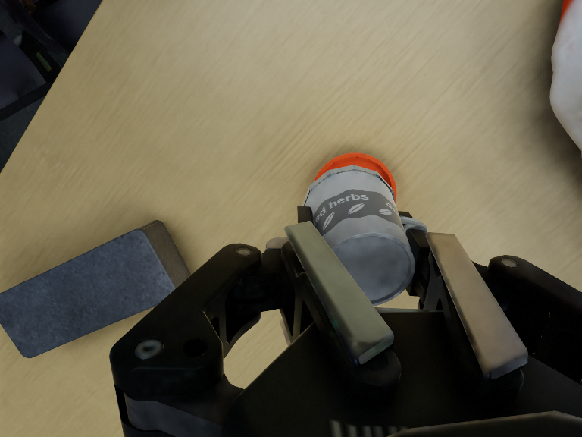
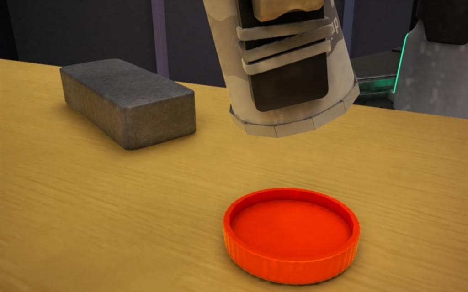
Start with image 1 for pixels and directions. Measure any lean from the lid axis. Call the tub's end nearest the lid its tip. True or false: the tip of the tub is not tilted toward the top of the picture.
False
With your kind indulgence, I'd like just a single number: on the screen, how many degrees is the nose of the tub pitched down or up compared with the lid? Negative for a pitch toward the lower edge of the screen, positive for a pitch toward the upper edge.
+19°
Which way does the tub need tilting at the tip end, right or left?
Right
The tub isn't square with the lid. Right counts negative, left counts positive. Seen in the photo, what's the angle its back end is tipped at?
-7°
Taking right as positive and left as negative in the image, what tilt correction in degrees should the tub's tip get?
7°
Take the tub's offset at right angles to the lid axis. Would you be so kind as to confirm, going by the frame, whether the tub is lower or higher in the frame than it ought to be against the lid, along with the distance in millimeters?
Higher, 1.3 mm
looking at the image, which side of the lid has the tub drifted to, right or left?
left
